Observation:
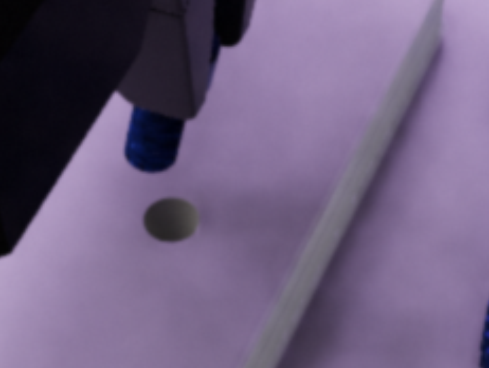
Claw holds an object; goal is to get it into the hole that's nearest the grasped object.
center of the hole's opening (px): [171, 219]
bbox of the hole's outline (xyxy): [143, 198, 198, 241]
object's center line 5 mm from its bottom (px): [154, 134]
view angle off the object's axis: 37.6 degrees
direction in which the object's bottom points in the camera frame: [-0.28, 0.56, 0.78]
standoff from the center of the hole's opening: 17.4 mm
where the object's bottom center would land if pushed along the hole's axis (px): [154, 219]
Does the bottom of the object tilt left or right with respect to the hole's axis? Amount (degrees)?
left, 9.8 degrees
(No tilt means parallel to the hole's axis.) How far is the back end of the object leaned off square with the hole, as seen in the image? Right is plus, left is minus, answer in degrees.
9.8°
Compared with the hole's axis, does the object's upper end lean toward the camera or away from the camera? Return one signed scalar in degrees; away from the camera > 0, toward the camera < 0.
-2.6
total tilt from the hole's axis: 10.2 degrees
